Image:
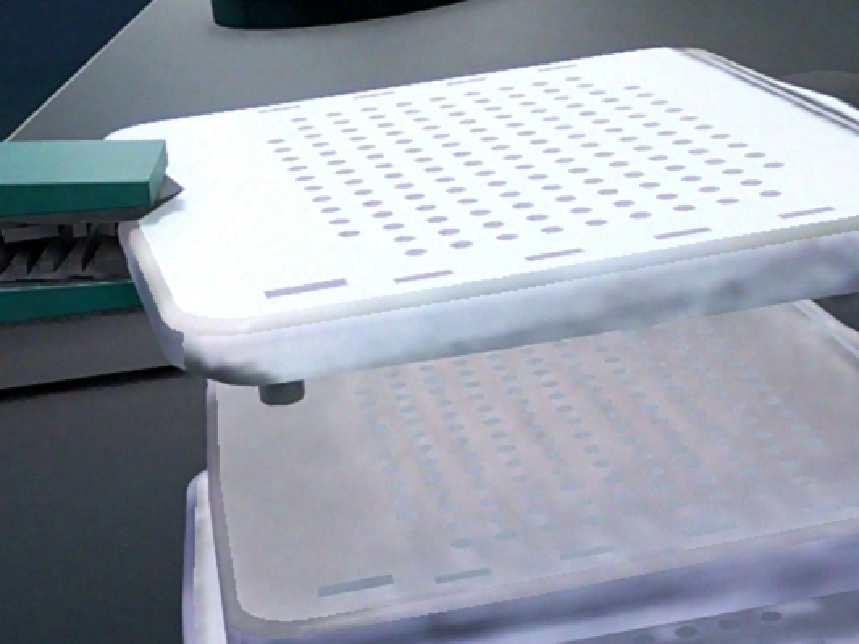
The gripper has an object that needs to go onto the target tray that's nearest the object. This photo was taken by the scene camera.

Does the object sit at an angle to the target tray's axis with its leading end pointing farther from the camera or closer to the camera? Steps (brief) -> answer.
Leading end at (489, 264)
10 mm back along its center line: (484, 205)
If it were straight, that would be at (481, 204)
The difference has a component of 0.6 px closer to the camera
At about 1.61 px/mm, that's 0.6 / 1.61 = 0.4 mm
Its tail end leans asin(0.4 / 10) = 2° that way, so its leading end points farther from the camera
So: farther
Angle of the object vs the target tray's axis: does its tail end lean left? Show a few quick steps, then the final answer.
Leading end at (489, 264)
10 mm back along its center line: (484, 205)
If it were straight, that would be at (481, 204)
The difference has a component of 3.1 px right
At about 6.27 px/mm, that's 3.1 / 6.27 = 0.5 mm
Its tail end leans asin(0.5 / 10) = 3° that way, so its leading end points left
So: no
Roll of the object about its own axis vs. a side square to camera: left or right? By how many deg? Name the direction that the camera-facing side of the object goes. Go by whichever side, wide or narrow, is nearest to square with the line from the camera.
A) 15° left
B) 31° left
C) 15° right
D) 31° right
C
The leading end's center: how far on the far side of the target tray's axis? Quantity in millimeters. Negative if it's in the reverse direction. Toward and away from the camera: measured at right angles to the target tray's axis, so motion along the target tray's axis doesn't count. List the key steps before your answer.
Leading end at (489, 264), target tray at (563, 418)
Gap along the axis ≈ 30.0 mm
Pushed straight on, it lands at (512, 435)
Its miss has a component of 10.3 px closer to the camera
Scale that way ≈ 2.25 px/mm
Offset = 10.3 / 2.25 = 4.6 mm
So: -4.6
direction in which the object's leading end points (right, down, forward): [0.10, 0.95, 0.31]
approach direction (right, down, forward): [0.15, 0.95, 0.27]
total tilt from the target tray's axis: 4°
